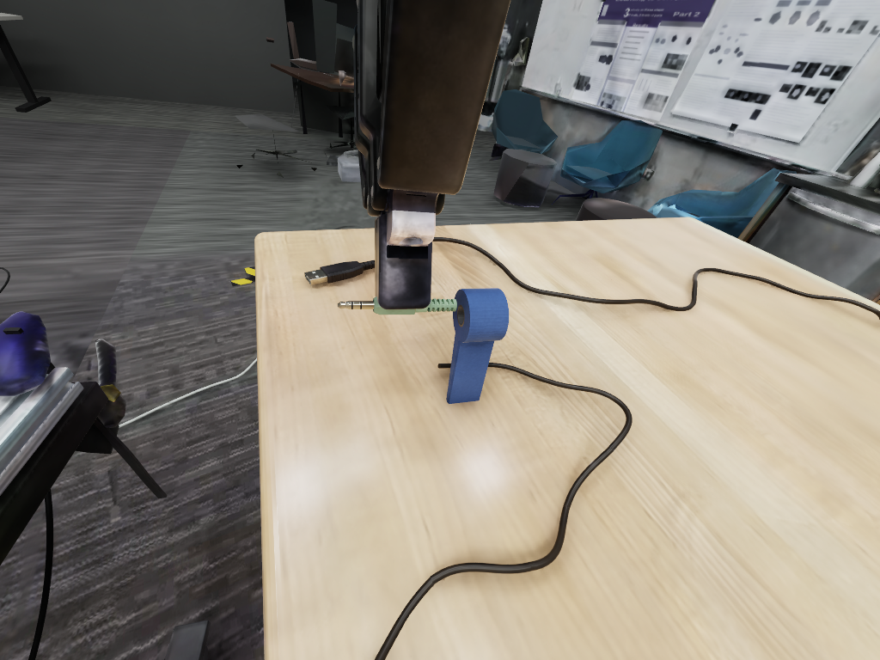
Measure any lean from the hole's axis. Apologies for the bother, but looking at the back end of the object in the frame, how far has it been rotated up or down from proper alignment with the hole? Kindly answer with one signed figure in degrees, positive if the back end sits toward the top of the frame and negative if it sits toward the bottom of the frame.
+2°
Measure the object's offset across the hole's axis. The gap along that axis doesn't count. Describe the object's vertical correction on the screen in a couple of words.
Move it down
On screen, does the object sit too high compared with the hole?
Yes
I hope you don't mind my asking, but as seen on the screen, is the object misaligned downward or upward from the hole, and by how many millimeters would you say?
Upward, 5 mm
